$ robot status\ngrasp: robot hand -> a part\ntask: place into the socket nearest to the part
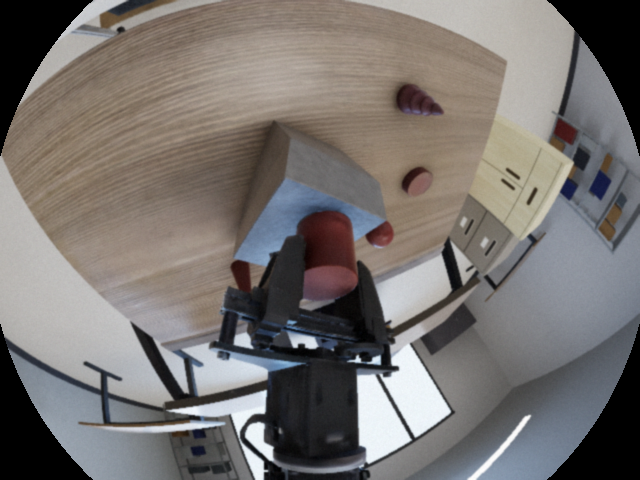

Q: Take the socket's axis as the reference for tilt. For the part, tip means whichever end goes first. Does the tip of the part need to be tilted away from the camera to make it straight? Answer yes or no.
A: no
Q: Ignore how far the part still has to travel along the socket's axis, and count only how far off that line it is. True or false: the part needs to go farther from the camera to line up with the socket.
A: True
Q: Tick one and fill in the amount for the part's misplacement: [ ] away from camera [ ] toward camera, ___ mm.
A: Toward camera, 7.0 mm
